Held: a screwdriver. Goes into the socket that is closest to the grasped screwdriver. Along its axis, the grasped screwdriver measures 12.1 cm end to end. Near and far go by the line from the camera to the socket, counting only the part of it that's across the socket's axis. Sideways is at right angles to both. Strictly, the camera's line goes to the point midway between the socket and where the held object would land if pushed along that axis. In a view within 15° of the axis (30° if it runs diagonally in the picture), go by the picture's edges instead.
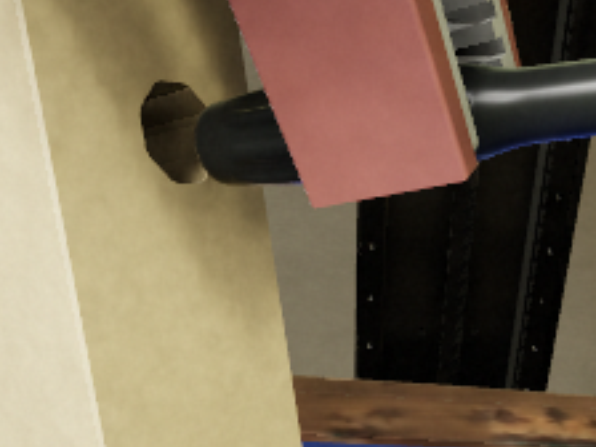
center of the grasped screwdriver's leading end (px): [210, 146]
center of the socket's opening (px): [180, 133]
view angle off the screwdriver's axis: 55 degrees
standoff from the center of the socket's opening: 3.6 mm
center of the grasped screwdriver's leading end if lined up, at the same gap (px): [200, 127]
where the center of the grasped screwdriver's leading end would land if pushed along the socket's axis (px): [190, 151]

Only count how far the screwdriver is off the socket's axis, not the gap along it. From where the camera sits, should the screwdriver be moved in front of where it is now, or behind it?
in front

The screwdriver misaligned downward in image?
Yes

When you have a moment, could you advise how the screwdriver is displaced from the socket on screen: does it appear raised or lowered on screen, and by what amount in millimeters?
Lowered, 2.4 mm

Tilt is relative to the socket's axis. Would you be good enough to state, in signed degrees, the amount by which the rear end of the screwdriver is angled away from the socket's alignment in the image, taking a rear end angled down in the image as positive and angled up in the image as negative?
+6°

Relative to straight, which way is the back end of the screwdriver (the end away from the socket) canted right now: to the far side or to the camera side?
Far side

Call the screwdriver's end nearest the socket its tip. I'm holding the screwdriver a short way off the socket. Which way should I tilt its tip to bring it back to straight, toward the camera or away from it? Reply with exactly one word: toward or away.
away
